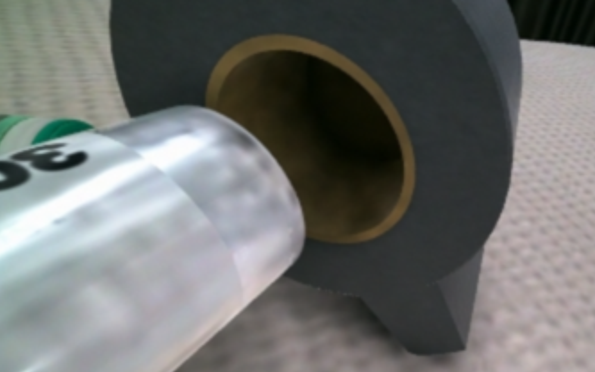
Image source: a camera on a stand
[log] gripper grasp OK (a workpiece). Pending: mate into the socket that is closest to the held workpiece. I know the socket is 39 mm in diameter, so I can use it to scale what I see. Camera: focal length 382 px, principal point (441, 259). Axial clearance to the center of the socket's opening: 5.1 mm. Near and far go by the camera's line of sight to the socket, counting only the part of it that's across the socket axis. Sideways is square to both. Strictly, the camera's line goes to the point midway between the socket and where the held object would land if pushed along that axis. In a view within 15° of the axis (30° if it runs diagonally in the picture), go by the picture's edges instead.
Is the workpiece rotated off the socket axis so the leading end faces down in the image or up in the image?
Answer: Down
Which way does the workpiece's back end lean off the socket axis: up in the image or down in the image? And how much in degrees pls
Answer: Up, 9 deg
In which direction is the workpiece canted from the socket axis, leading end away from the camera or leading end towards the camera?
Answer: Towards
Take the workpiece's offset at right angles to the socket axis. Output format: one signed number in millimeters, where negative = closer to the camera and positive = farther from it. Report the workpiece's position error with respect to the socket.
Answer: 17.6
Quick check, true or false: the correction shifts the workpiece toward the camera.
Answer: True
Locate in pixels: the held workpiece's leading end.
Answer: (234, 194)
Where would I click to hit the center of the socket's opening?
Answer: (310, 157)
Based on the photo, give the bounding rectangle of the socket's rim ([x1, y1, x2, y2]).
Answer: [216, 50, 404, 235]
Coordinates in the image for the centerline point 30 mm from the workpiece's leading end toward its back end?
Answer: (82, 280)
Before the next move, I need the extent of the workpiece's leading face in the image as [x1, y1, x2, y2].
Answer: [161, 103, 308, 266]
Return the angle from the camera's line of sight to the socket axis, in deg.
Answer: 39 deg
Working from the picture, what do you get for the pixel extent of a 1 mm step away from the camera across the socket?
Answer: 3.9
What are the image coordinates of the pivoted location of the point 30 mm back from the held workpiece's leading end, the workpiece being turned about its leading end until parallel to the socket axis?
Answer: (117, 296)
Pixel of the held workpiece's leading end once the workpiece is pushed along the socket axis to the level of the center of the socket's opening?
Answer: (248, 182)
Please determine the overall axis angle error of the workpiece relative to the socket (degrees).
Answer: 11 deg
